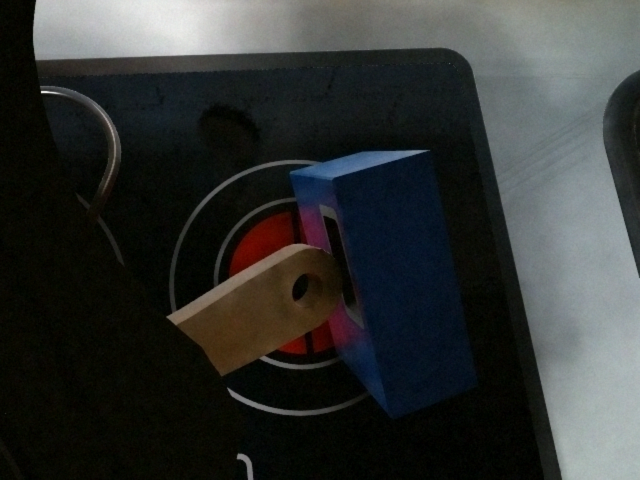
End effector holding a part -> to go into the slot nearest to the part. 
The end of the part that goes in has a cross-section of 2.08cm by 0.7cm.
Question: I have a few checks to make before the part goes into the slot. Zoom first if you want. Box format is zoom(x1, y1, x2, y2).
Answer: zoom(140, 90, 420, 370)
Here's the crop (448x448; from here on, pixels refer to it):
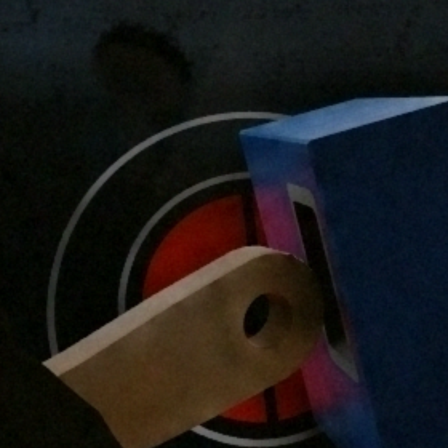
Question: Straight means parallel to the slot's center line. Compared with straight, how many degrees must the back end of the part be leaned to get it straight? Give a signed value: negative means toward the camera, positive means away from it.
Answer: +16°
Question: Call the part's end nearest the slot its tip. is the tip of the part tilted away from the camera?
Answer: yes
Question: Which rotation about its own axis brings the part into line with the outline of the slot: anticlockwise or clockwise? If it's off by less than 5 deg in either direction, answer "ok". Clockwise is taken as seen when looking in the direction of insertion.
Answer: Anticlockwise
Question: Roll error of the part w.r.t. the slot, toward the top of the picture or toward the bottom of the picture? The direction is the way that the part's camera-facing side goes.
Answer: Down
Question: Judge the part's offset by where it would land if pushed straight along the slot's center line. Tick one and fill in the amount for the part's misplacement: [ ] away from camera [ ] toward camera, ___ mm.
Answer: Toward camera, 2.6 mm
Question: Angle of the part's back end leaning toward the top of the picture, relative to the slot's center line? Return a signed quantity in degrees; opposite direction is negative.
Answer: -9
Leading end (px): (310, 286)
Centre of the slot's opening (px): (321, 281)
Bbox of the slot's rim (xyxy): [292, 199, 353, 365]
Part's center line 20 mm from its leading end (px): (206, 343)
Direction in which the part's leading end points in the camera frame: [0.78, -0.40, 0.48]
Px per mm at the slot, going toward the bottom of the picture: 6.1
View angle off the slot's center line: 76 deg
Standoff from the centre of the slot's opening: 2.7 mm
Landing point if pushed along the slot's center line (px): (326, 281)
